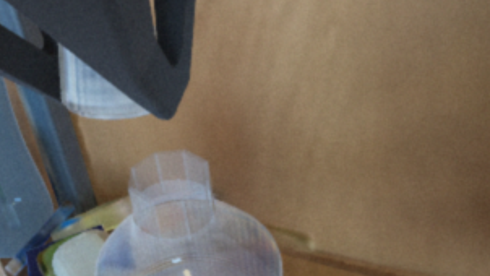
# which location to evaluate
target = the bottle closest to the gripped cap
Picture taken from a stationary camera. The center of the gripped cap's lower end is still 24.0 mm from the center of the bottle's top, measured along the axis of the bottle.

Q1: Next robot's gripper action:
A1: Swing the gripped cap's top 10° left and 13° to the near side, pivoting on its bottom. Move the gripped cap 0.95 cm right and 0.41 cm to the near side. Then slide it straight on.
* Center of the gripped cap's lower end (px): (116, 103)
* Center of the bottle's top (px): (168, 174)
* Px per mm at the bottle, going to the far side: 2.3
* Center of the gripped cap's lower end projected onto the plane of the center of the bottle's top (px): (133, 172)
